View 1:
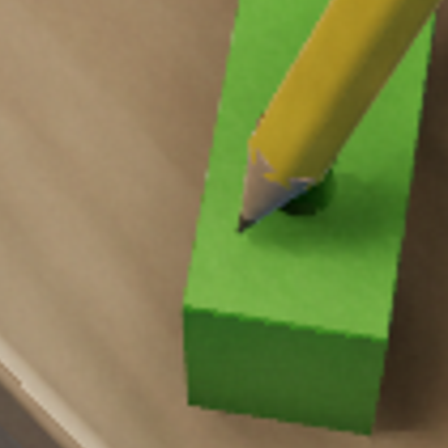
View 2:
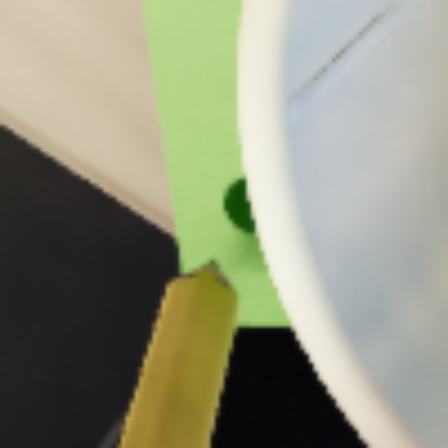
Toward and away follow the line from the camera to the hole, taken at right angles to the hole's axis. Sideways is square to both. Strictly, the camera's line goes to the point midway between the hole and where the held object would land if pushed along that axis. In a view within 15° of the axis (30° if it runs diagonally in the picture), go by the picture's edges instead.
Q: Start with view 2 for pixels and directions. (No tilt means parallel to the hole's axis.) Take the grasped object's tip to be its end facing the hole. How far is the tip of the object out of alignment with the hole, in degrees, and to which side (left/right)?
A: 5.6 degrees, left
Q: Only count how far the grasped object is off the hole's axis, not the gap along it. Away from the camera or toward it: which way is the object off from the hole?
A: away
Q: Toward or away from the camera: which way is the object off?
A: Away from the camera
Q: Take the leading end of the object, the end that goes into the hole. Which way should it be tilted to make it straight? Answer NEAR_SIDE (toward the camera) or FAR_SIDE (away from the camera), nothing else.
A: NEAR_SIDE
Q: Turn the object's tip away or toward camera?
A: toward
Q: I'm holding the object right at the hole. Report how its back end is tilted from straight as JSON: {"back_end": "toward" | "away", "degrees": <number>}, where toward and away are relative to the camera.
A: {"back_end": "toward", "degrees": 16.2}
